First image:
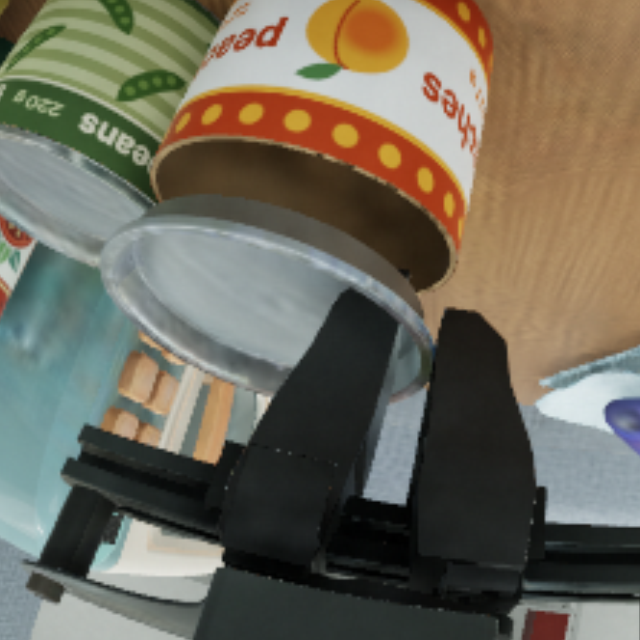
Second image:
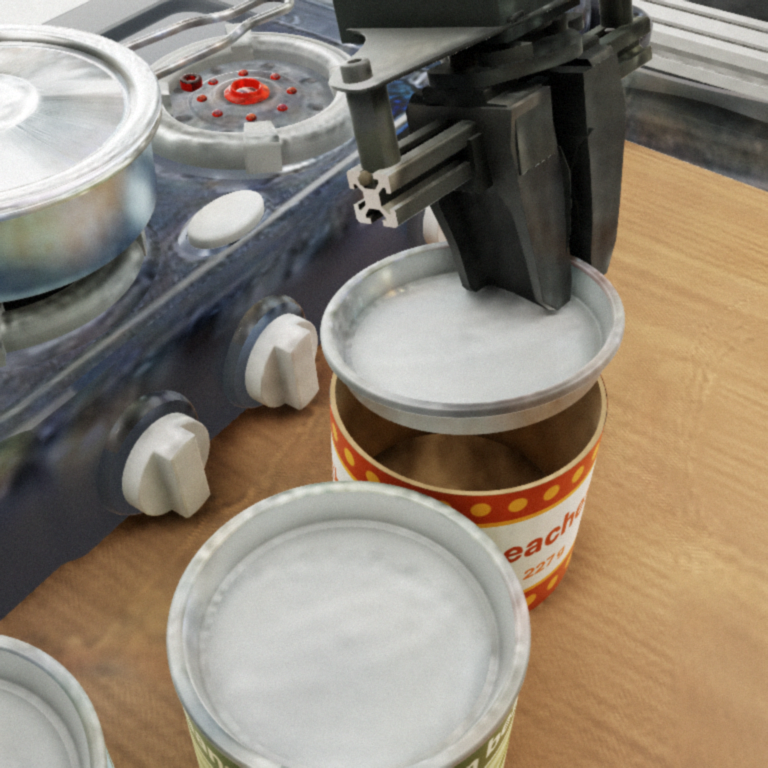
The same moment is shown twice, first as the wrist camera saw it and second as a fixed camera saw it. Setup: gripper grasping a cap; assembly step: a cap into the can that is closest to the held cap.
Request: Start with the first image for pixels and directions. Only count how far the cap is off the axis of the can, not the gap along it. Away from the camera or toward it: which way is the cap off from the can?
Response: away

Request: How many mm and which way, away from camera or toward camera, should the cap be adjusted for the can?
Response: 0.8 mm toward the camera.

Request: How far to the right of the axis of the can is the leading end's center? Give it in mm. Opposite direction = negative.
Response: -0.8

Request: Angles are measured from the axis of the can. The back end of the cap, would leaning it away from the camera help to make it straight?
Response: Yes
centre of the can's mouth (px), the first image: [298, 230]
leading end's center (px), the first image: [273, 294]
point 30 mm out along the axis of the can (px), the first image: [254, 366]
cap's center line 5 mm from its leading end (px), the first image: [266, 315]
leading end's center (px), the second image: [471, 348]
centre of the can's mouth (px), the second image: [467, 390]
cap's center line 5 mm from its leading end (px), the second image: [470, 330]
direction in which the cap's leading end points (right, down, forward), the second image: [0.10, 0.78, 0.61]
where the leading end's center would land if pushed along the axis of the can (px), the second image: [467, 393]
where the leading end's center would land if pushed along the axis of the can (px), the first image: [294, 231]

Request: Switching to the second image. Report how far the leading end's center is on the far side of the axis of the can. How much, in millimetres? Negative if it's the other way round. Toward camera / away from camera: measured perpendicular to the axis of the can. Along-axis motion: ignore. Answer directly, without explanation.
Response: -1.1

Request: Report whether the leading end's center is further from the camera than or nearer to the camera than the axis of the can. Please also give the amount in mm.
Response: nearer, 1.1 mm
